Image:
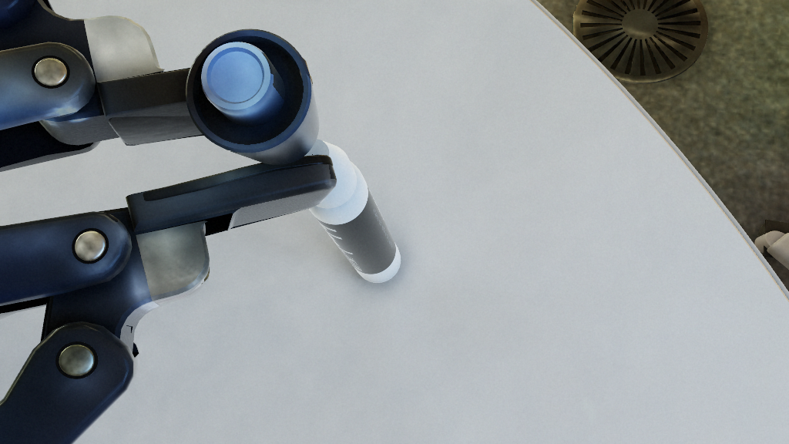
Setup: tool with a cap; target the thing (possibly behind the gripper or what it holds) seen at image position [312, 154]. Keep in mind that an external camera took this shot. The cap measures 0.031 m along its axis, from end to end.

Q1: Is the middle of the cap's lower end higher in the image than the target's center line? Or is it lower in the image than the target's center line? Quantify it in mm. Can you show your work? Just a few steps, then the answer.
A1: Bottom at x=279, y=125, target at x=312, y=154
Gap along the axis ≈ 26.4 mm
Pushed straight on, it lands at x=312, y=175
Its miss has a component of 21.2 px toward the bottom of the picture
Scale that way ≈ 4.04 px/mm
Offset = 21.2 / 4.04 = 5.2 mm
=> lower, 5.2 mm
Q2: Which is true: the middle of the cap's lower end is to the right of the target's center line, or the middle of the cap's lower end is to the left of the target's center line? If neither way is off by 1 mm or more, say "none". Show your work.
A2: Bottom at x=279, y=125, target at x=312, y=154
Gap along the axis ≈ 26.4 mm
Pushed straight on, it lands at x=312, y=175
Its miss has a component of 1.3 px to the right
Scale that way ≈ 4.25 px/mm
Offset = 1.3 / 4.25 = 0.3 mm
=> none
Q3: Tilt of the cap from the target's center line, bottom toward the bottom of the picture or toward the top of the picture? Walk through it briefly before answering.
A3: Bottom at x=279, y=125
30 mm back along its center line: x=236, y=76
If it were straight, that would be at x=217, y=33
The difference has a component of 41.0 px toward the bottom of the picture
At about 6.29 px/mm, that's 41.0 / 6.29 = 6.5 mm
Its tail end leans asin(6.5 / 30) = 13° that way, so its bottom points toward the top of the picture
=> up
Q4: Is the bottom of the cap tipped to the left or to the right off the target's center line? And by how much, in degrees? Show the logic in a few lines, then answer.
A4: Bottom at x=279, y=125
30 mm back along its center line: x=236, y=76
If it were straight, that would be at x=217, y=33
The difference has a component of 21.0 px to the right
At about 6.87 px/mm, that's 21.0 / 6.87 = 3.1 mm
Its tail end leans asin(3.1 / 30) = 6° that way, so its bottom points to the left
=> left, 6°
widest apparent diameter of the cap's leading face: 83 px
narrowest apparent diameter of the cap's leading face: 80 px
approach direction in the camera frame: [0.11, 0.28, 0.95]
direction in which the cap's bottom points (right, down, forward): [0.01, 0.07, 1.00]
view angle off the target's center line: 27°
